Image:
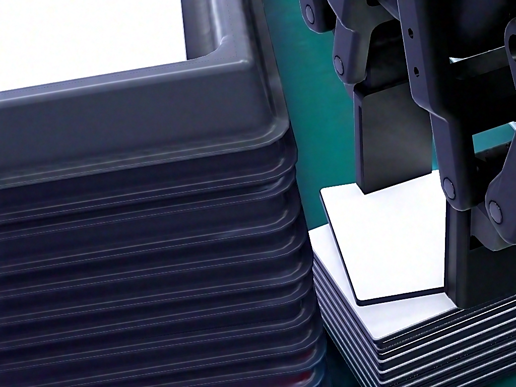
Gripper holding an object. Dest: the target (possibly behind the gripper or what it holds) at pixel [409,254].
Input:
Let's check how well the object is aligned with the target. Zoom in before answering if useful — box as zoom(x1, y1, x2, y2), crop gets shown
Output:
zoom(196, 50, 516, 370)
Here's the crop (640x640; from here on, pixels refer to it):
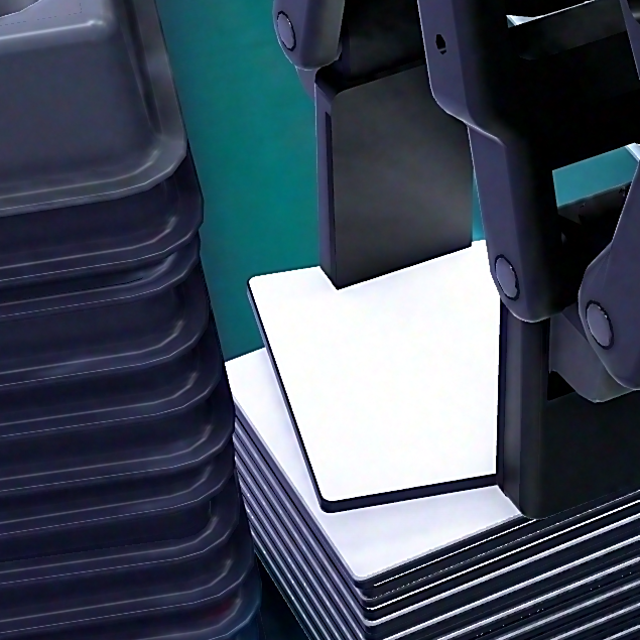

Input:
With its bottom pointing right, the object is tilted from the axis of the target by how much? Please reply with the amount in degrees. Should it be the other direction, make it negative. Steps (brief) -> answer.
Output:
Bottom at (440, 370)
10 mm back along its center line: (442, 315)
If it were straight, that would be at (436, 316)
The difference has a component of 6.2 px right
At about 7.42 px/mm, that's 6.2 / 7.42 = 0.8 mm
Its tail end leans asin(0.8 / 10) = 5° that way, so its bottom points left
=> -5

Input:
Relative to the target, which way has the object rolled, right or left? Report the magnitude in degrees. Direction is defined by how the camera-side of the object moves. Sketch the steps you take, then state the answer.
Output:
Across its bottom, its midline runs from (281, 396) to (597, 344)
Matched to the target, that would run from (292, 417) to (584, 324)
So it's rolled about 12° left
=> 12 degrees left

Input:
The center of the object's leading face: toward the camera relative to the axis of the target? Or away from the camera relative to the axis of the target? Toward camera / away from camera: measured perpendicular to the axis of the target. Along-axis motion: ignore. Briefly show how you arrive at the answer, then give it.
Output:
Bottom at (440, 370), target at (427, 409)
Gap along the axis ≈ 4.3 mm
Pushed straight on, it lands at (442, 392)
Its miss has a component of 16.0 px away from the camera
Scale that way ≈ 4.94 px/mm
Offset = 16.0 / 4.94 = 3.2 mm
=> Away

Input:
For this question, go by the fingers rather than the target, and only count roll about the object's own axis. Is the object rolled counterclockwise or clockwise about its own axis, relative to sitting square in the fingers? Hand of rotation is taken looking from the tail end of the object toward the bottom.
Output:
Clockwise

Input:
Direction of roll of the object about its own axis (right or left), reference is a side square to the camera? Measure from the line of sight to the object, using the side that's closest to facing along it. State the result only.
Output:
Right

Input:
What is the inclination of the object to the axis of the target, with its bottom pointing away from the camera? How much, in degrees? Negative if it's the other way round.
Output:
-1

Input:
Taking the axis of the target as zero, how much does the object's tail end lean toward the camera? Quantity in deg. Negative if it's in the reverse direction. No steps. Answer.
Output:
-1
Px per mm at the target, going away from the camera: 5.0
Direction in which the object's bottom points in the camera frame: [0.06, 0.77, 0.63]
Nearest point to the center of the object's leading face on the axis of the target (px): (425, 387)
